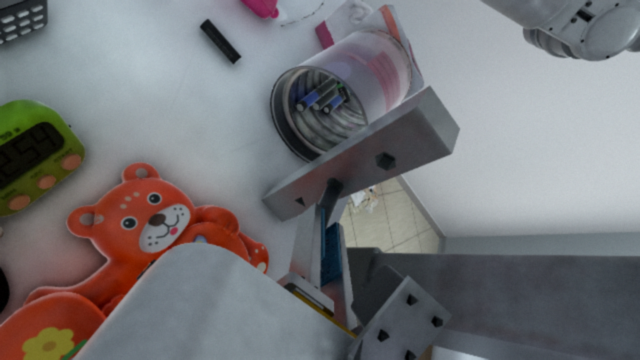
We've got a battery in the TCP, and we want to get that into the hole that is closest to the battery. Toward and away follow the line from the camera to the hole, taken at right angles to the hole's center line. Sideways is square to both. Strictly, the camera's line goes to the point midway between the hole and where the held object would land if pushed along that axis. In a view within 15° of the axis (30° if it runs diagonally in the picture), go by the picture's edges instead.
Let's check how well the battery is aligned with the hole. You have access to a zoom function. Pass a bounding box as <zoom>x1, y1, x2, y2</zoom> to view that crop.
<zoom>270, 150, 370, 250</zoom>
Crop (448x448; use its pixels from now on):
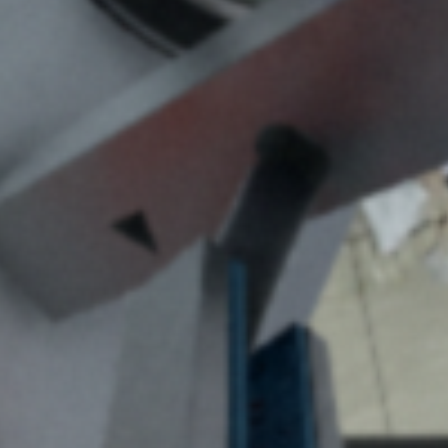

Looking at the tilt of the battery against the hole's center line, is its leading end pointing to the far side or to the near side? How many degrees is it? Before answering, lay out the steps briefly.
If it were straight, the battery would be seen about 51° from end-on
It's seen about 52° from end-on
Its back end leans 52 - 51 = 1° to the far side, so its leading end points to the near side
So: near side, 1°

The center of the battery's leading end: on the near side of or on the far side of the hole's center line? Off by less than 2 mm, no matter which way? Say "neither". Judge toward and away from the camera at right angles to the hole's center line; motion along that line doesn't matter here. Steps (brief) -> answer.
Leading end at (285, 178), hole at (292, 157)
Gap along the axis ≈ 0.5 mm
Pushed straight in, it lands at (286, 176)
Its miss has a component of 18.6 px to the far side
Scale that way ≈ 3.31 px/mm
Offset = 18.6 / 3.31 = 5.6 mm
So: far side

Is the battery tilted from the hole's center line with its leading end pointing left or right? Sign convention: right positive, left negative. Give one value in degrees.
-9

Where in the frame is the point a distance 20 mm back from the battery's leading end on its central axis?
(250, 255)

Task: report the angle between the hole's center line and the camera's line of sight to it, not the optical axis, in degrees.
50°

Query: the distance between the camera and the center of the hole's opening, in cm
23.1 cm

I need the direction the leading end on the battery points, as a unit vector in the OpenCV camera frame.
[0.35, -0.69, 0.63]

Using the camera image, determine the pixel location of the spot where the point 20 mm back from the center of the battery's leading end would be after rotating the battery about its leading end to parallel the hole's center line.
(236, 245)
